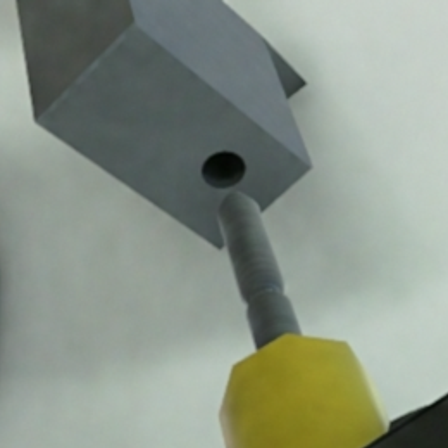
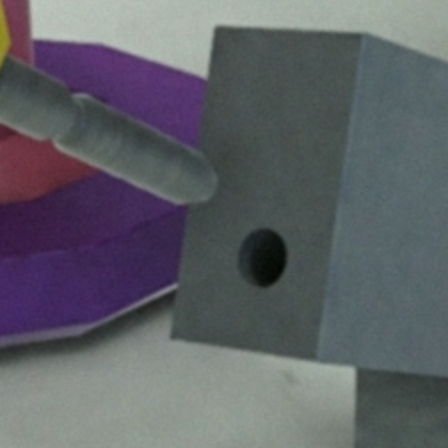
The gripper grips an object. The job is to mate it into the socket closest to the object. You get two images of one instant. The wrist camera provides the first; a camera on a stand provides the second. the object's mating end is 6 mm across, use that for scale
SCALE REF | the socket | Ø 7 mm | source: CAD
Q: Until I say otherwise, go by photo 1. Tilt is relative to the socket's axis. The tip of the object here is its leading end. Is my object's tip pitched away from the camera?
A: Yes.
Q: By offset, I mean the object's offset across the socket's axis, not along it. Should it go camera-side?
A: No.
